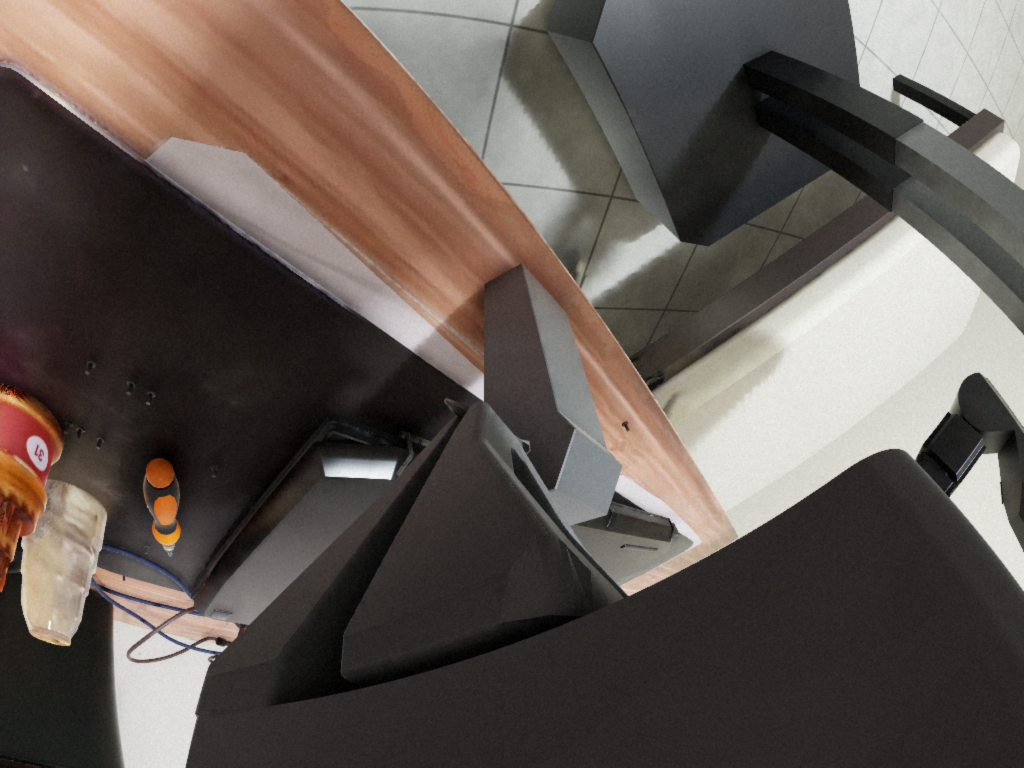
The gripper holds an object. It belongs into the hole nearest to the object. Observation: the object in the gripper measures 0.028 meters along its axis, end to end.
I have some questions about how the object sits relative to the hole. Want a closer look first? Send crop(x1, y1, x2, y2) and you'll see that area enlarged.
crop(420, 350, 560, 490)
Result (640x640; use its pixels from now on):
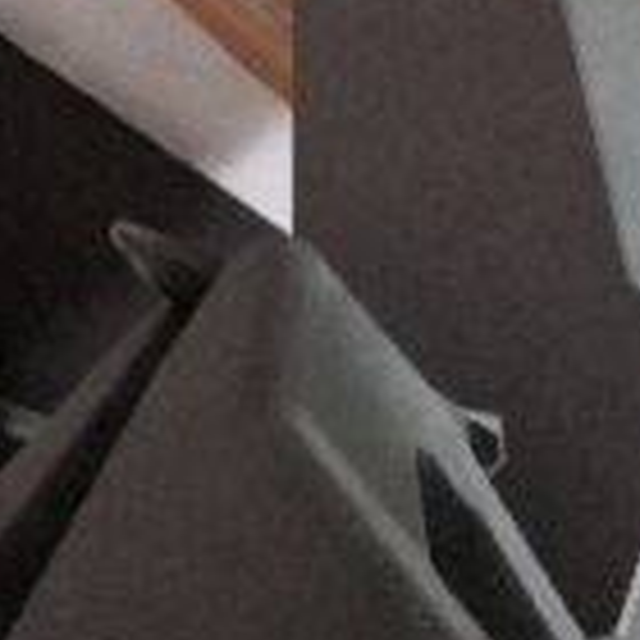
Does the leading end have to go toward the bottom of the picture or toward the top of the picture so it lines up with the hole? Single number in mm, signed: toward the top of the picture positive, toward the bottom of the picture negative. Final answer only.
0.2
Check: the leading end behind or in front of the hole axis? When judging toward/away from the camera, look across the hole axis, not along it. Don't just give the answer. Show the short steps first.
Leading end at (438, 439), hole at (465, 451)
Gap along the axis ≈ 5.7 mm
Pushed straight in, it lands at (492, 471)
Its miss has a component of 33.2 px toward the viewer
Scale that way ≈ 13.43 px/mm
Offset = 33.2 / 13.43 = 2.5 mm
Final answer: in front
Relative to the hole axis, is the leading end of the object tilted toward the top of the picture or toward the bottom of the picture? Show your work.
Leading end at (438, 439)
20 mm back along its center line: (220, 297)
If it were straight, that would be at (215, 307)
The difference has a component of 10.7 px toward the top of the picture
At about 20.31 px/mm, that's 10.7 / 20.31 = 0.5 mm
Its tail end leans asin(0.5 / 20) = 1° that way, so its leading end points toward the bottom of the picture
Final answer: down
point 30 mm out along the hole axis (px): (134, 252)
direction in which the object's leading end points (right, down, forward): [0.54, 0.45, 0.71]
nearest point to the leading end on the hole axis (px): (411, 418)
